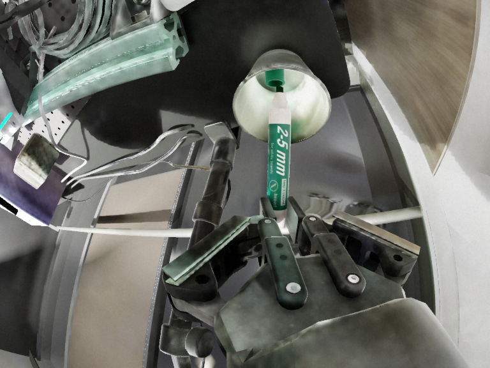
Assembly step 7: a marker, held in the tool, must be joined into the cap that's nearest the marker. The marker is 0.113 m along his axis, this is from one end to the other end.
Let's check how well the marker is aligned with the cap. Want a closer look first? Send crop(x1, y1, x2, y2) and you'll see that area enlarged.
crop(230, 50, 330, 150)
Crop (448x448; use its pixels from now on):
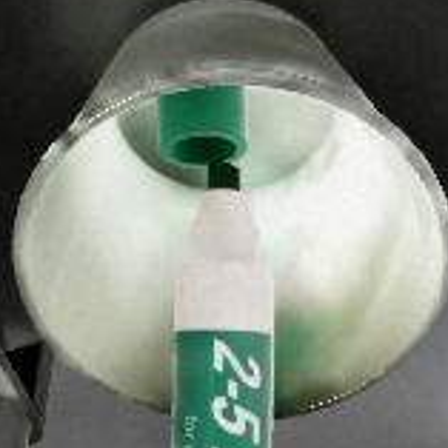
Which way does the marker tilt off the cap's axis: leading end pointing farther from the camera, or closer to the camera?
Closer
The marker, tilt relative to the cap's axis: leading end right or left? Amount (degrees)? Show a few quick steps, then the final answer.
Leading end at [220, 157]
30 mm back along its center line: [220, 328]
If it were straight, that would be at [231, 322]
The difference has a component of 11.8 px left
At about 6.0 px/mm, that's 11.8 / 6.0 = 2.0 mm
Its rear end leans asin(2.0 / 30) = 4° that way, so its leading end points right
Answer: Right, 4°
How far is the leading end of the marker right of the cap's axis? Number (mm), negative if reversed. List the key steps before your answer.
Leading end at [220, 157], cap at [203, 150]
Gap along the axis ≈ 6.1 mm
Pushed straight in, it lands at [218, 126]
Its miss has a component of 16.4 px right
Scale that way ≈ 5.64 px/mm
Offset = 16.4 / 5.64 = 2.9 mm
Answer: 2.9
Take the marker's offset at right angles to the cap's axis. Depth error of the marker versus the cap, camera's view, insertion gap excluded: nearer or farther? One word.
nearer
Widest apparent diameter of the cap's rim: 68 px
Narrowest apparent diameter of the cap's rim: 29 px
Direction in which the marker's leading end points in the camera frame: [0.01, -0.98, -0.21]
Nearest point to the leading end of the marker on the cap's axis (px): [205, 180]
